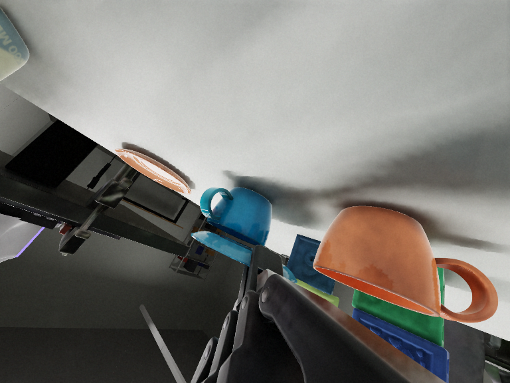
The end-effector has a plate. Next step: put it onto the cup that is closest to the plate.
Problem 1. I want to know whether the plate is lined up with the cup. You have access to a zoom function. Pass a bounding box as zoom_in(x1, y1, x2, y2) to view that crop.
zoom_in(180, 150, 340, 310)
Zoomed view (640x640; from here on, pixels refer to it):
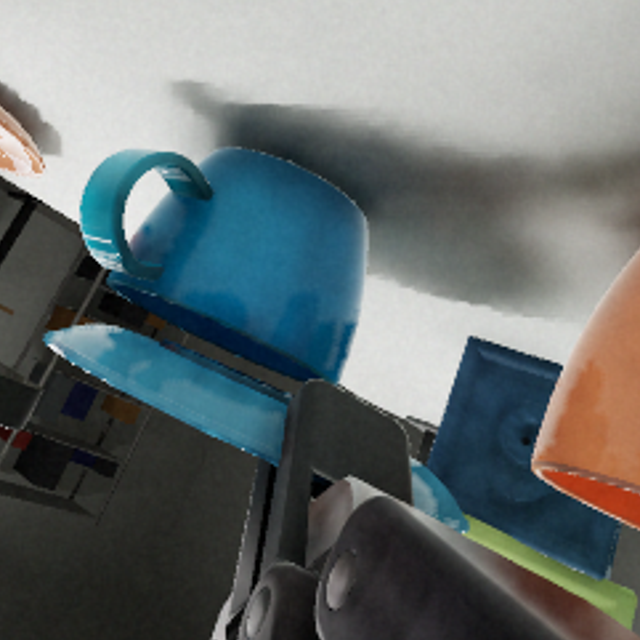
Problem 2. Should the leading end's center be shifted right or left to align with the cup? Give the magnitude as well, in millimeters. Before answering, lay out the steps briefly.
Leading end at [269, 385], cup at [220, 337]
Gap along the axis ≈ 5.2 mm
Pushed straight on, it lands at [278, 363]
Its miss has a component of 64.2 px right
Scale that way ≈ 4.34 px/mm
Offset = 64.2 / 4.34 = 14.8 mm
So: 14.8 mm left
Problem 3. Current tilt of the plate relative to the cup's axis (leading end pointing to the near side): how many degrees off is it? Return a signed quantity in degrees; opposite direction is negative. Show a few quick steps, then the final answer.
If it were straight, the plate would be seen about 87° from end-on
It's seen about 91° from end-on
Its rear end leans 91 - 87 = 4° to the far side, so its leading end points to the near side
So: 4
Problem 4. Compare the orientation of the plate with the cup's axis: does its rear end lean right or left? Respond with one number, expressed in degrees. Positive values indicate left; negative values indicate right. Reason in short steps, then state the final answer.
Leading end at [269, 385]
10 mm back along its center line: [251, 429]
If it were straight, that would be at [250, 429]
The difference has a component of 0.6 px right
At about 4.54 px/mm, that's 0.6 / 4.54 = 0.1 mm
Its rear end leans asin(0.1 / 10) = 1° that way, so its leading end points left
So: -1
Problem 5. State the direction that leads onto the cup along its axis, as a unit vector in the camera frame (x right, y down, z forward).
[0.40, -0.85, 0.34]
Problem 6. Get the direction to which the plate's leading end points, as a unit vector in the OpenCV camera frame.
[0.39, -0.88, 0.28]
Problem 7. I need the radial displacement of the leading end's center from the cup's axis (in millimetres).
15.1
